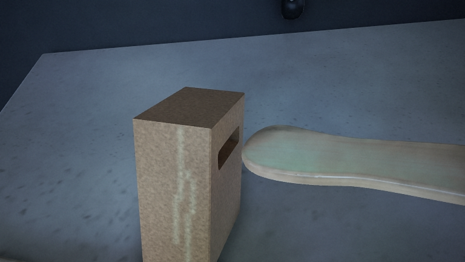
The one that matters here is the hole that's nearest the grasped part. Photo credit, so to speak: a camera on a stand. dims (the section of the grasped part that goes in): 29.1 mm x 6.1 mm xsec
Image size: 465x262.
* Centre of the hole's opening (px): [229, 146]
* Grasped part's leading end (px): [247, 145]
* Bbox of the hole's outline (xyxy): [217, 126, 239, 169]
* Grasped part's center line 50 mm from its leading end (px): [380, 159]
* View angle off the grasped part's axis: 63 degrees
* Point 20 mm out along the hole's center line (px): [279, 153]
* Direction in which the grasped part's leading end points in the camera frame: [-0.87, -0.07, 0.49]
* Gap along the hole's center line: 6.4 mm
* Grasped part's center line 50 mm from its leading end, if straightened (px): [379, 163]
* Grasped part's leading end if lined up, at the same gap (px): [245, 148]
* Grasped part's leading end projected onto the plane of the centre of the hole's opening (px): [231, 143]
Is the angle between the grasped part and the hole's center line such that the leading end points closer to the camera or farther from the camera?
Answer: Farther
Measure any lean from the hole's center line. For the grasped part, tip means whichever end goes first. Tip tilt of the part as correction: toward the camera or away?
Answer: As correction, the tip should be tilted 16° toward the camera.
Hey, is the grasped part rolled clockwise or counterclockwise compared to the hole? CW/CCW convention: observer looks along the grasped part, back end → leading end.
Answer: Counterclockwise
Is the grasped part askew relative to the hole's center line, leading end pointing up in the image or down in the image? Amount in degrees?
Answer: Down, 2 degrees
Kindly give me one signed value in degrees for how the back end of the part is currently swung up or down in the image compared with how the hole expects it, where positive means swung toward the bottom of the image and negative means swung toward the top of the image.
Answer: -2°
